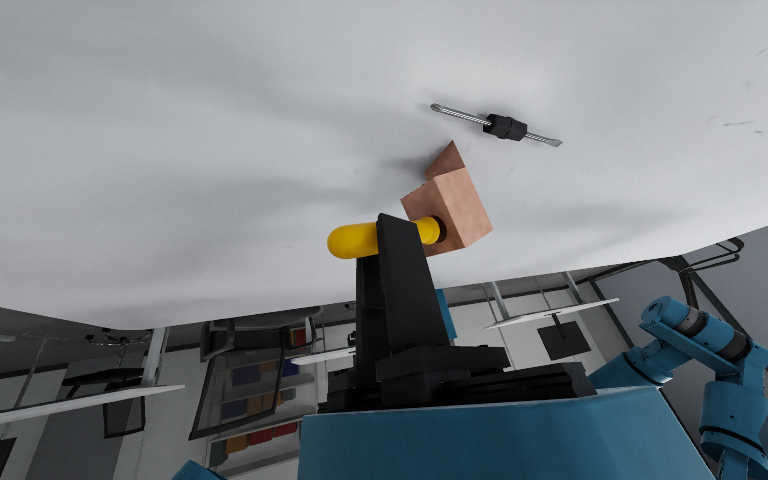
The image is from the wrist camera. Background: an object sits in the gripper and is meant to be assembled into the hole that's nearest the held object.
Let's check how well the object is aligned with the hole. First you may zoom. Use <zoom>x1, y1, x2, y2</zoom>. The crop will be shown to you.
<zoom>350, 160, 480, 290</zoom>
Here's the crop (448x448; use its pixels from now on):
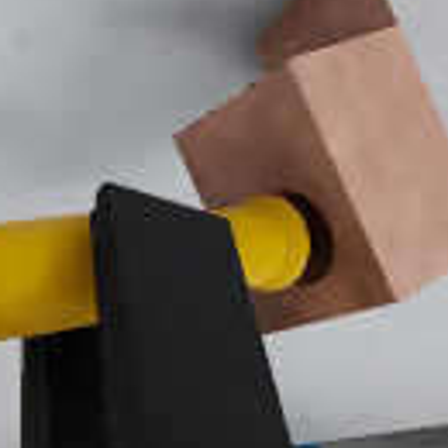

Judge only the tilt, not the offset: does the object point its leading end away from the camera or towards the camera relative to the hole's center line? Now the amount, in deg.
8° away

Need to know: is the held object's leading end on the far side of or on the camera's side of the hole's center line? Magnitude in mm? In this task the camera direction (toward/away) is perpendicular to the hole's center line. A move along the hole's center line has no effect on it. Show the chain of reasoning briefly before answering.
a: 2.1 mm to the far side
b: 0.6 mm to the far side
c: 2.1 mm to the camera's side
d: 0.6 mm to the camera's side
Leading end at [272, 242], hole at [292, 238]
Gap along the axis ≈ 3.3 mm
Pushed straight in, it lands at [283, 236]
Its miss has a component of 7.4 px away from the camera
Scale that way ≈ 3.59 px/mm
Offset = 7.4 / 3.59 = 2.1 mm
Answer: a

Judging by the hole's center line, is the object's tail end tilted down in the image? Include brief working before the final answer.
Leading end at [272, 242]
50 mm back along its center line: [75, 270]
If it were straight, that would be at [78, 338]
The difference has a component of 61.1 px up in the image
At about 6.06 px/mm, that's 61.1 / 6.06 = 10.1 mm
Its tail end leans asin(10.1 / 50) = 12° that way, so its leading end points down in the image
Answer: no
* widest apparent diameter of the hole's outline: 101 px
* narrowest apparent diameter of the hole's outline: 74 px
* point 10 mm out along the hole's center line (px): [259, 254]
